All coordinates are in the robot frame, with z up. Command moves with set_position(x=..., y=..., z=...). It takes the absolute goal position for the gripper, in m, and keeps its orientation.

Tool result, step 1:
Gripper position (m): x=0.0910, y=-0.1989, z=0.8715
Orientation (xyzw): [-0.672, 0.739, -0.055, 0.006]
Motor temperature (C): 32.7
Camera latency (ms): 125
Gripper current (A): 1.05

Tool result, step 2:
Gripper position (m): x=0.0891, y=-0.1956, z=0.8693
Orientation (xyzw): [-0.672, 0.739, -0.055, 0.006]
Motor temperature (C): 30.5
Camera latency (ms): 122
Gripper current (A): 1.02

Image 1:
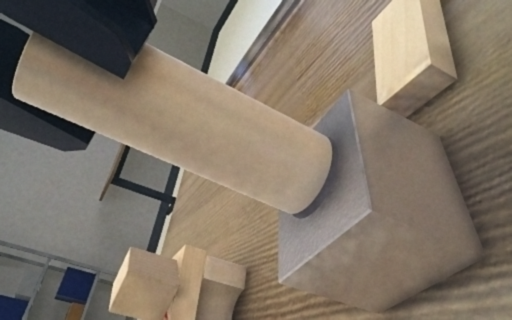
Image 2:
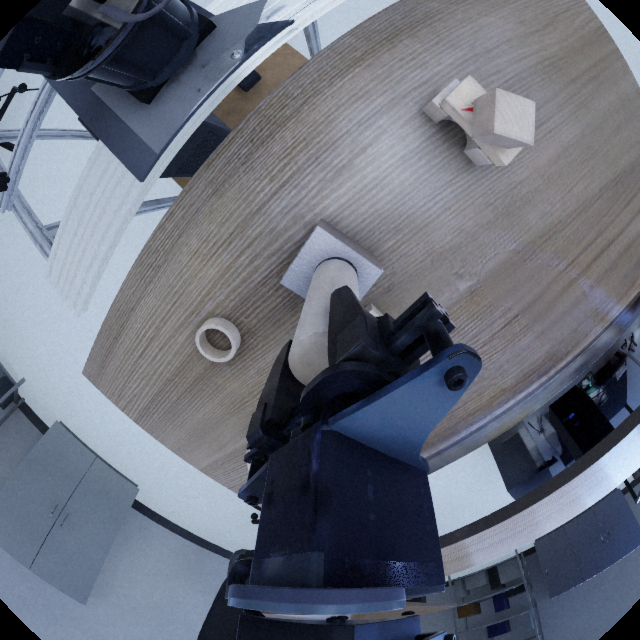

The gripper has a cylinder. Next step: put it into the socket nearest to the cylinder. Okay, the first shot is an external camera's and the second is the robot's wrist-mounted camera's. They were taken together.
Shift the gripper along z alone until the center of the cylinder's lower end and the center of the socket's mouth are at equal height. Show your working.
Now at x=0.0891, y=-0.1956, z=0.8693
Move by x=0.0000, y=0.0000, z=-0.0031
x: 0.0891 + 0.0000 = 0.0891
y: -0.1956 + 0.0000 = -0.1956
z: 0.8693 - 0.0031 = 0.8662
Answer: set_position(x=0.0891, y=-0.1956, z=0.8662)

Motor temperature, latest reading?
30.5 C
